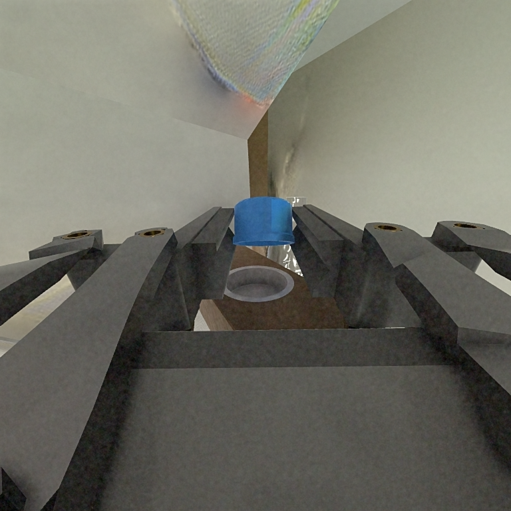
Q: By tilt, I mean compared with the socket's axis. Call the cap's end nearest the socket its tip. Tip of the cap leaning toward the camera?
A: Yes

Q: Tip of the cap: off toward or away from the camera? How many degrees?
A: Toward, 22°

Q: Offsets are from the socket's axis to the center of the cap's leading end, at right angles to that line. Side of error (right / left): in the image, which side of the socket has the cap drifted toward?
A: Right

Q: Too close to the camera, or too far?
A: Too close.
